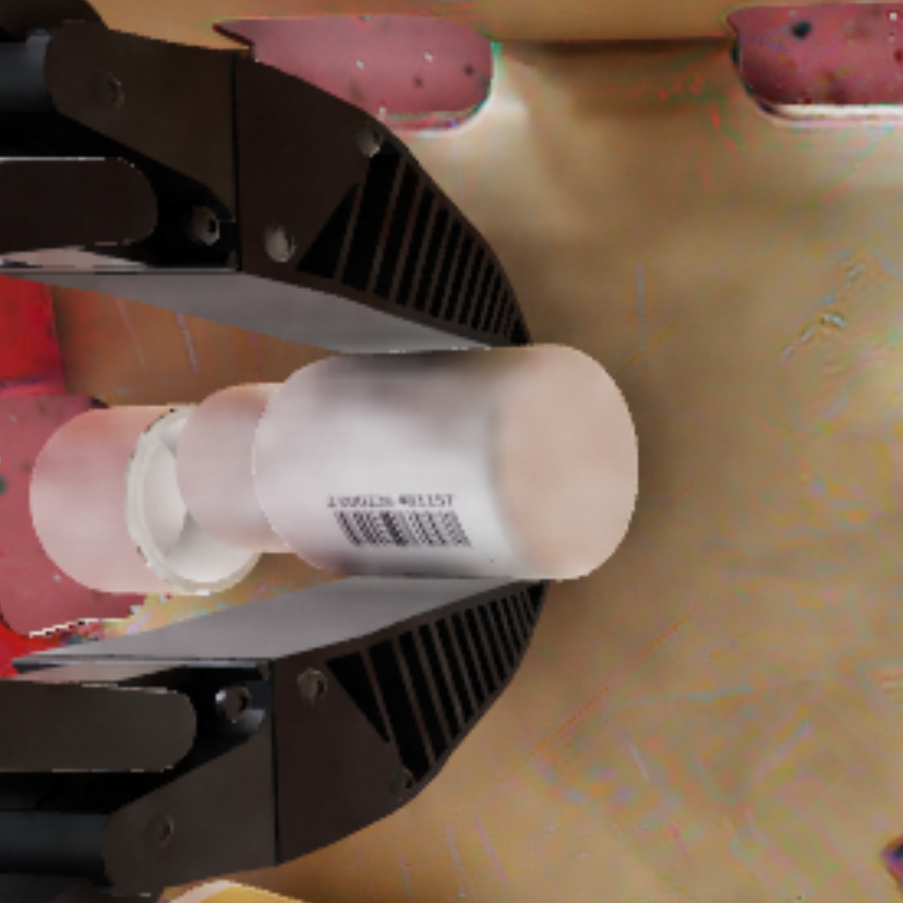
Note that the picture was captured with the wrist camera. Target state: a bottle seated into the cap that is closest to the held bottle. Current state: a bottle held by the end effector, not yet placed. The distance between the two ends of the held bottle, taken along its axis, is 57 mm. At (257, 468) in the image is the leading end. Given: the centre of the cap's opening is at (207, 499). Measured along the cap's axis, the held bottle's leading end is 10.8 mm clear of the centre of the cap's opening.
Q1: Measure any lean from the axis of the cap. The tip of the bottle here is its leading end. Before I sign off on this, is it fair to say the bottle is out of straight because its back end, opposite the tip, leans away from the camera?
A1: No
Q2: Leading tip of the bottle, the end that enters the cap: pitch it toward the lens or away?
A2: Toward the lens
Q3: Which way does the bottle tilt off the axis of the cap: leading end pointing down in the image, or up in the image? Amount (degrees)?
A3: 0 degrees
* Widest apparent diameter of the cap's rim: 165 px
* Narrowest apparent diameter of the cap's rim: 129 px
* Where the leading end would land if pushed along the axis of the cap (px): (190, 469)
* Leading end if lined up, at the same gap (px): (272, 498)
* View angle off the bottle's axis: 41 degrees
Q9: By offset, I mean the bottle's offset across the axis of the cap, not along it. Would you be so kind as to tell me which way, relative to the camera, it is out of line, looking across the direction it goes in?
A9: Toward the camera
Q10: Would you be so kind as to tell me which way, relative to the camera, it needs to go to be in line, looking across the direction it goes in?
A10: Away from the camera
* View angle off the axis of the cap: 51 degrees
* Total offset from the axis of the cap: 6 mm
